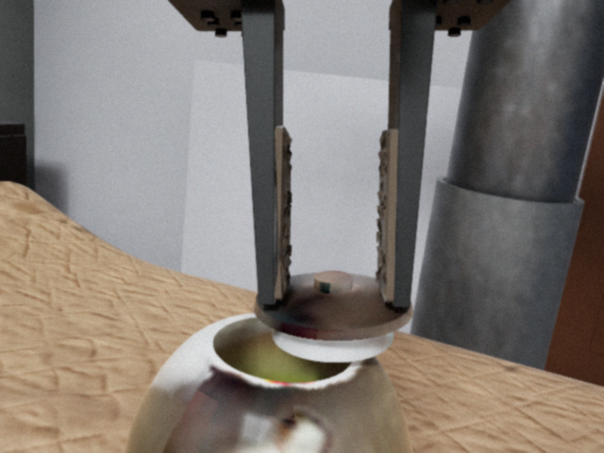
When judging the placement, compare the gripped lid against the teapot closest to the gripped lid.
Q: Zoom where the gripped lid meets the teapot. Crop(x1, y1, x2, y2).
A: crop(170, 103, 520, 453)
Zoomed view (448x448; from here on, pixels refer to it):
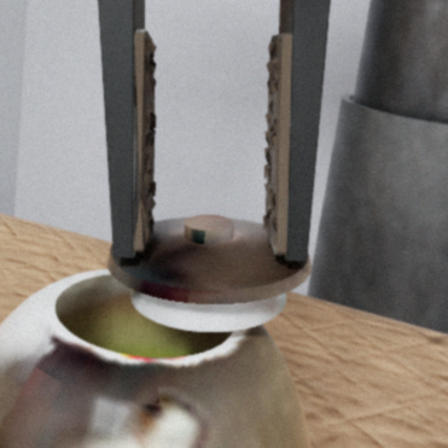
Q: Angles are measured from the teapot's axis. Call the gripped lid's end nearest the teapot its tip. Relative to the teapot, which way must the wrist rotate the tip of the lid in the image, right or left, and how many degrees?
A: Left, 6 degrees
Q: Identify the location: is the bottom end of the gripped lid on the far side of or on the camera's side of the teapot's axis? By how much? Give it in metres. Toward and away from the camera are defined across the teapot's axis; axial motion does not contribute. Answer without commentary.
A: Far side, 0.007 m
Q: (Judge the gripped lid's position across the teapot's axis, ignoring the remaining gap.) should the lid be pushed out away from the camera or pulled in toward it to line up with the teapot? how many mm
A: pulled in toward the camera, 7 mm
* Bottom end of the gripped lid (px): x=207, y=294
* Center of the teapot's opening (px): x=145, y=310
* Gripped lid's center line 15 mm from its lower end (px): x=208, y=233
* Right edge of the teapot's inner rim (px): x=235, y=322
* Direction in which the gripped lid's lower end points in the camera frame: [0.00, 0.97, 0.24]
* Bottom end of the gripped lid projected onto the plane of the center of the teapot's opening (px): x=206, y=304
